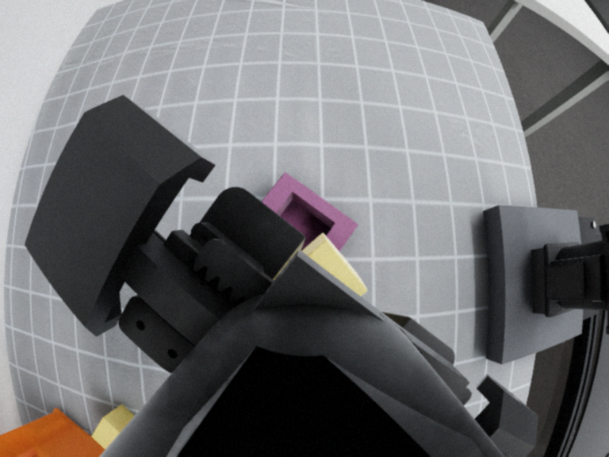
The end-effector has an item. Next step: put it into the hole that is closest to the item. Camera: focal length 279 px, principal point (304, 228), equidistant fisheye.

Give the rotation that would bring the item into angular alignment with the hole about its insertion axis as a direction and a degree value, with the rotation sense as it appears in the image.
anticlockwise 13 deg
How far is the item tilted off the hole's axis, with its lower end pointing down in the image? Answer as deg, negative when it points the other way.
-16
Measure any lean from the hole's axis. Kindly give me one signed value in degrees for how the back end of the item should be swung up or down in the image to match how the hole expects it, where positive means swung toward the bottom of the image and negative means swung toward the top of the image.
-16°
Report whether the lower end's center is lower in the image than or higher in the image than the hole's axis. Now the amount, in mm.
Lower, 28.2 mm
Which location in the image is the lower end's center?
(319, 271)
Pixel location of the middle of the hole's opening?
(297, 228)
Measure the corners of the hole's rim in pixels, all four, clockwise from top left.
(292, 191), (335, 222), (303, 267), (259, 234)
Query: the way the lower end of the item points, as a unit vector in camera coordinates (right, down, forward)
[0.03, -0.12, 0.99]
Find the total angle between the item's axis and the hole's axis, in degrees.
17 degrees
